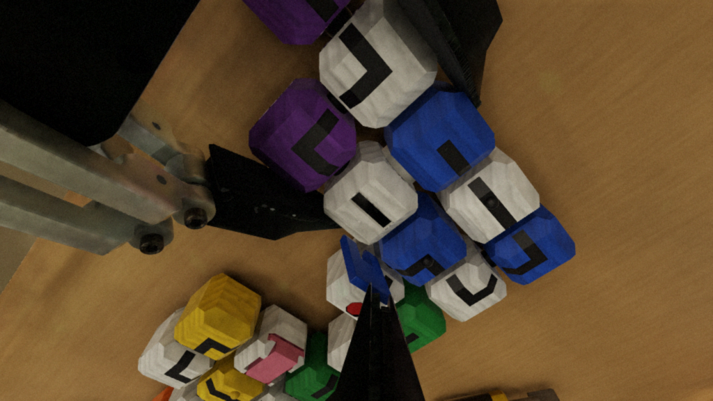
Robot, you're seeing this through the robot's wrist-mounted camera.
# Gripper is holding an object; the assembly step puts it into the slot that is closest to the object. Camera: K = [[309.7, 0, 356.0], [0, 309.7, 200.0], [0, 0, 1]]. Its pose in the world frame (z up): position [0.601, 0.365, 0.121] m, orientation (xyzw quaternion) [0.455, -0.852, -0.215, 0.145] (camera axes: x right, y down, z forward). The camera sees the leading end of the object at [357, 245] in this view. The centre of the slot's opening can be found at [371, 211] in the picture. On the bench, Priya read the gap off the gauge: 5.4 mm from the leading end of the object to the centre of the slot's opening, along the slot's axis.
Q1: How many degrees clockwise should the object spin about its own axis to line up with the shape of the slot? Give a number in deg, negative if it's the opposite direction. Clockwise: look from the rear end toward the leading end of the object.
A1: 1
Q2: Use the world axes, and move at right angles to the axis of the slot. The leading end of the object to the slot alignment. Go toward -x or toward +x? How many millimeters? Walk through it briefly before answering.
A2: Move to the right ≈ 6.4 mm, along [-0.44, -0.90, 0.00]
Move away from the viewer ≈ -9.7 mm, along [-0.90, 0.44, 0.00]
x: 6.4 × -0.44 + -9.7 × -0.9 = 5.9 mm
Final answer: 5.9 mm +x
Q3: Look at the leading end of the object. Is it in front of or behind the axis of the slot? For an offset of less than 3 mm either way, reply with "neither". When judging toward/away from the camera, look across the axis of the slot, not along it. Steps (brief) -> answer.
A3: Leading end at [357, 245], slot at [371, 211]
Gap along the axis ≈ 5.4 mm
Pushed straight in, it lands at [356, 236]
Its miss has a component of 22.6 px away from the viewer
Scale that way ≈ 2.33 px/mm
Offset = 22.6 / 2.33 = 9.7 mm
Final answer: behind
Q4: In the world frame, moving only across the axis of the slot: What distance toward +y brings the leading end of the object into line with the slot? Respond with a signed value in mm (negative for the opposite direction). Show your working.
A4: Move to the right ≈ 6.4 mm, along [-0.44, -0.90, 0.00]
Move away from the viewer ≈ -9.7 mm, along [-0.90, 0.44, 0.00]
y: 6.4 × -0.9 + -9.7 × 0.44 = -10.0 mm
Final answer: -10.0
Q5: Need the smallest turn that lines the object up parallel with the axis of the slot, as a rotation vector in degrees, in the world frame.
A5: [-7, 3, 0]
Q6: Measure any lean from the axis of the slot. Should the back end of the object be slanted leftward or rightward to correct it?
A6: It should be slanted leftward.
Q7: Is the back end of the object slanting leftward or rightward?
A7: It slants rightward.
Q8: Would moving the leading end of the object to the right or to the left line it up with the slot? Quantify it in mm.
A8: 6.4 mm right
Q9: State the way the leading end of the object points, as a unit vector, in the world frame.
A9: [0.05, 0.13, -0.99]
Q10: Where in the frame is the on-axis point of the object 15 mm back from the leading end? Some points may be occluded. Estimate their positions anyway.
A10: [366, 274]
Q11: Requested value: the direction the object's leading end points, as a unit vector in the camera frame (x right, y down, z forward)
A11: [-0.19, -0.47, 0.86]
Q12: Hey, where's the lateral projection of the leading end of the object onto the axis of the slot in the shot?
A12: [373, 219]
